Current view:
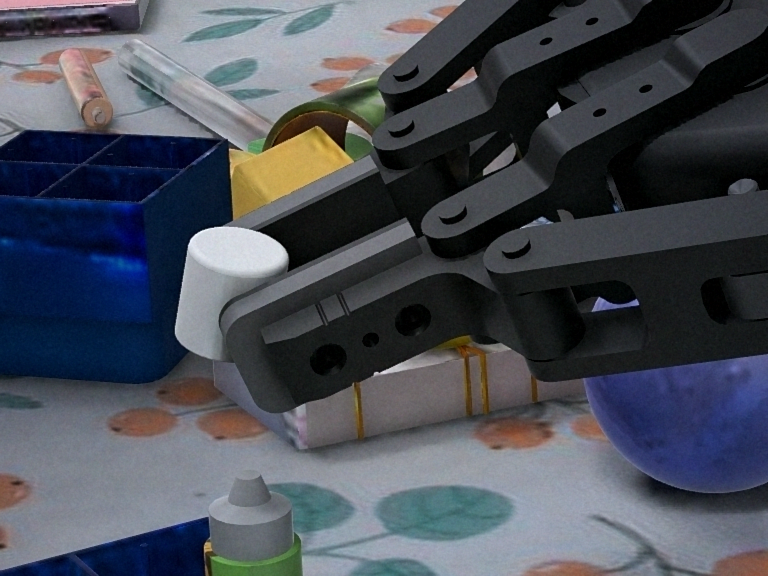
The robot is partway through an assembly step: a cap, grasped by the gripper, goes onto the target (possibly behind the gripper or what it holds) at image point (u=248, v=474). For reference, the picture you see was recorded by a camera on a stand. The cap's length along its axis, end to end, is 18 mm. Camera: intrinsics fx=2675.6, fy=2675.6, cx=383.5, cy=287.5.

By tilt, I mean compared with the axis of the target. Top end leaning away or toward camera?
toward

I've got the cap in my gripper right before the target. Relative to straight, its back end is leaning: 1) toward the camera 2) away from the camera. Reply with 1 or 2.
1

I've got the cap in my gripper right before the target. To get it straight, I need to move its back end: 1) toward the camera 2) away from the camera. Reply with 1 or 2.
2

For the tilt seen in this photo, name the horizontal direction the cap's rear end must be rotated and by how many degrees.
Left, 12°

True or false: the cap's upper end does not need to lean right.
true

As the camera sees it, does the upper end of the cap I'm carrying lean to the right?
Yes

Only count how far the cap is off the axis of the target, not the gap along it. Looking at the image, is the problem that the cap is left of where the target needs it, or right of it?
It's left of it.

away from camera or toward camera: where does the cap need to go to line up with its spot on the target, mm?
toward camera, 2 mm

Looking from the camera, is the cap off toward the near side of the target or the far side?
Far side

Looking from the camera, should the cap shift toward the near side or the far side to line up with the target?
Near side
